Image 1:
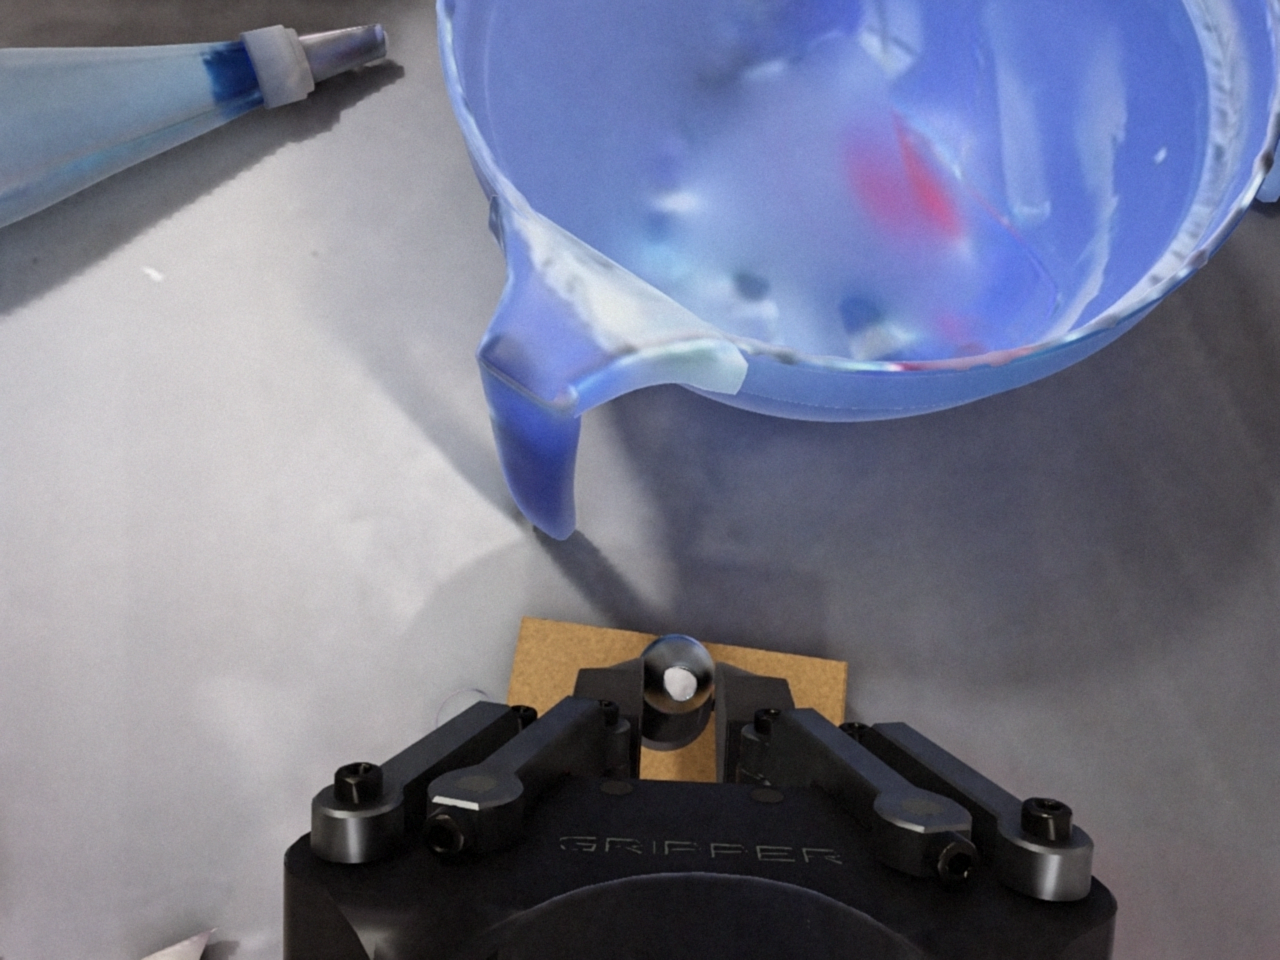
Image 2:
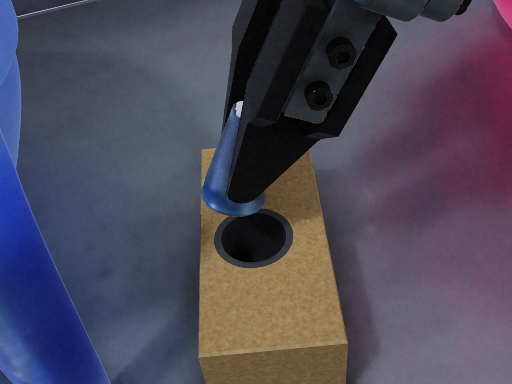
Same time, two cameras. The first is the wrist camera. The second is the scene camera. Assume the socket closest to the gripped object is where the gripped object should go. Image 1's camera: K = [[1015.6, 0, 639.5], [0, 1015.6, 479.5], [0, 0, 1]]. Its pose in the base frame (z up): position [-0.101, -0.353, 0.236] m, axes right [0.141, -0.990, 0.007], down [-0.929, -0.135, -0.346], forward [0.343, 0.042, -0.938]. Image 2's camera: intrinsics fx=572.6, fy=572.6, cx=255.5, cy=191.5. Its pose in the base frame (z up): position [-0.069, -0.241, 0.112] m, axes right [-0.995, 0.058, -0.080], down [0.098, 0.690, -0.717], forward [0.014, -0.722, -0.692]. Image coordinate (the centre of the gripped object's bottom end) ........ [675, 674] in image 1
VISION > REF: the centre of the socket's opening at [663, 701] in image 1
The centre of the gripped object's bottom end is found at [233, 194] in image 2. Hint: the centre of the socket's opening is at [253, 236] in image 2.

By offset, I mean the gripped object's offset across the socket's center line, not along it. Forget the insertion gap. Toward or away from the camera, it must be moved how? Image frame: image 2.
Toward the camera
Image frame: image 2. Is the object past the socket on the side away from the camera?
Yes
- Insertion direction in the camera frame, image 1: [-0.01, 0.35, 0.94]
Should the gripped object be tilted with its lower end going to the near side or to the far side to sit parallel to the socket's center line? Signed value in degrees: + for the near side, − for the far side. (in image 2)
-1
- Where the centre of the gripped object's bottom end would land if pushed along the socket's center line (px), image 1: [672, 685]
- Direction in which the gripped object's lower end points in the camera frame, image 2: [-0.14, 0.74, 0.66]
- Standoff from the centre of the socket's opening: 16.8 mm
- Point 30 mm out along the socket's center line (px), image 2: [243, 160]
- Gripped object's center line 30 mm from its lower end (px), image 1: [680, 683]
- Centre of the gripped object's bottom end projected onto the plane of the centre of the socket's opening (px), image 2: [239, 234]
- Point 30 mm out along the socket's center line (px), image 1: [667, 682]
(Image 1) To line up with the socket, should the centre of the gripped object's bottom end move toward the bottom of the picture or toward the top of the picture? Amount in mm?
Down, 3.9 mm
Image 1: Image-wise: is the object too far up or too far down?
Too far up
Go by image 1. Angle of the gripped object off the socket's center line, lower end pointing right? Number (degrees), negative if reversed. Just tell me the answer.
0
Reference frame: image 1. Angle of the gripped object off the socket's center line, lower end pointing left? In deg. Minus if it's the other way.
0
